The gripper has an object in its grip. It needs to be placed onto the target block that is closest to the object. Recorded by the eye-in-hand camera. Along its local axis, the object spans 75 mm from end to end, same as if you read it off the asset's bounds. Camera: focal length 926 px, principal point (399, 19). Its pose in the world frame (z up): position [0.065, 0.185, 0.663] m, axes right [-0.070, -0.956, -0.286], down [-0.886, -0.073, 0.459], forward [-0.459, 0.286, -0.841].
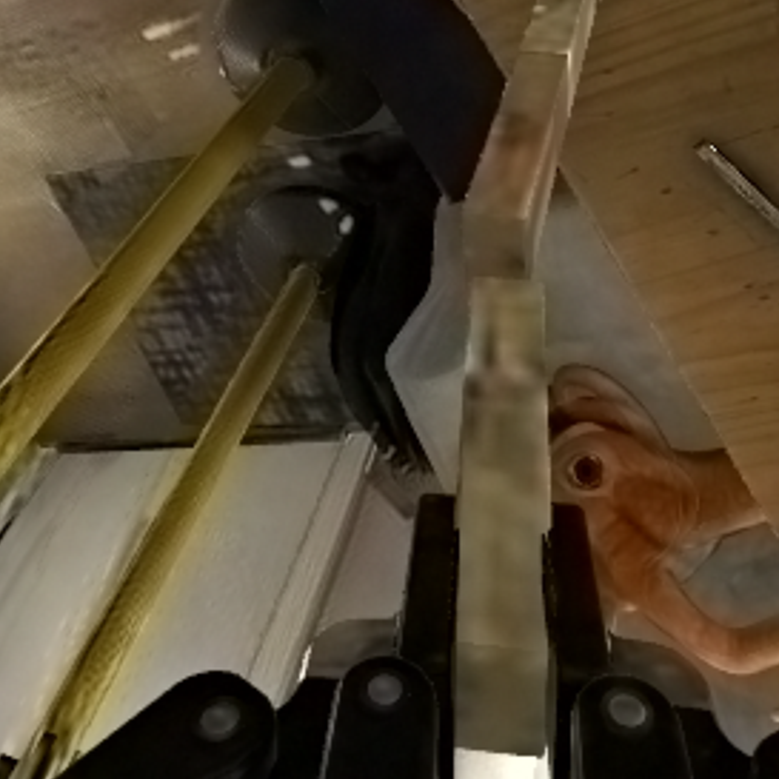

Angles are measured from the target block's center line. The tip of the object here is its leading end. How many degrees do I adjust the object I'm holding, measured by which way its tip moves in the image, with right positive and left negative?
9°
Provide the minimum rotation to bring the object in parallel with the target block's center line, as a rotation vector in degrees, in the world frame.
[-11, -4, 0]
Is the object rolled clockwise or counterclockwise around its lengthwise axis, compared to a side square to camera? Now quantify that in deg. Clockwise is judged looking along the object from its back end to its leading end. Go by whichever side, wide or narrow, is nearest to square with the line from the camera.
clockwise, 2°
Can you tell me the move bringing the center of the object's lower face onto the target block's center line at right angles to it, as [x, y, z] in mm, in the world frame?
[0.7, 6.1, 0.0]
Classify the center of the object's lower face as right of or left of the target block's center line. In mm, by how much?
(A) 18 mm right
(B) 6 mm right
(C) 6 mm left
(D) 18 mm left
B
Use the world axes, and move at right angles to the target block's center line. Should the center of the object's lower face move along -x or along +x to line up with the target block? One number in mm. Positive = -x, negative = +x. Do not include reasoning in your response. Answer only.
-1
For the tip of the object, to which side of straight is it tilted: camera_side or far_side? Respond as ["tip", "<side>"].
["tip", "far_side"]
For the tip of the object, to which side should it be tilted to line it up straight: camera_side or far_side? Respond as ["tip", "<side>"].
["tip", "camera_side"]
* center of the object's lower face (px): (504, 323)
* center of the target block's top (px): (493, 256)
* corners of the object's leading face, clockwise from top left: (471, 274), (543, 280), (535, 370), (467, 365)
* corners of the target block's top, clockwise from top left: (459, 209), (525, 218), (526, 302), (463, 292)
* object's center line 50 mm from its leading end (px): (501, 537)
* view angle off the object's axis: 42°
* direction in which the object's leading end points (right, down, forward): [0.11, -0.41, 0.91]
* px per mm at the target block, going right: 4.4
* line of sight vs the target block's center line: 43°
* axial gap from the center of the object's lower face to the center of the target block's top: 19 mm
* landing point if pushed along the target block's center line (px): (519, 263)
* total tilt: 11°
